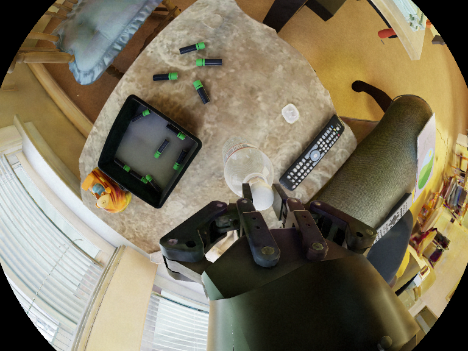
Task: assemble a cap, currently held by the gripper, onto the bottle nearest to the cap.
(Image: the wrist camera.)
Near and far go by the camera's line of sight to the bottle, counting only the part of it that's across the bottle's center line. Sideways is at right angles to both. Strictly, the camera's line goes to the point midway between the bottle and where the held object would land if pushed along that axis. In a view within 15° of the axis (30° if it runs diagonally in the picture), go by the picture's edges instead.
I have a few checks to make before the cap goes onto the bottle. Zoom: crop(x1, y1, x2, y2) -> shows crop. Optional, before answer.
crop(200, 140, 300, 240)
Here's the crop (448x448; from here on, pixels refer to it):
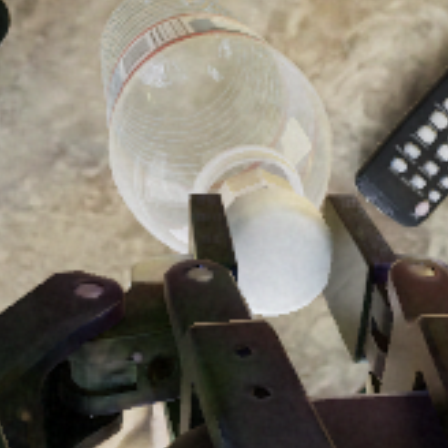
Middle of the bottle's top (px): (260, 224)
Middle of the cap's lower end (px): (268, 244)
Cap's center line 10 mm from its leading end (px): (276, 261)
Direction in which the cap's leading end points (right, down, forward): [-0.02, -0.26, 0.97]
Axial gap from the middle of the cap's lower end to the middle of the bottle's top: 5.8 mm
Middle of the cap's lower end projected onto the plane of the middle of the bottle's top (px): (263, 233)
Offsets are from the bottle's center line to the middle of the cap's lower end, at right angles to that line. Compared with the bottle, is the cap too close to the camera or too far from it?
Too far
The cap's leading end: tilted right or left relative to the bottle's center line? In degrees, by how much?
Right, 1°
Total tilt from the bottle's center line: 7°
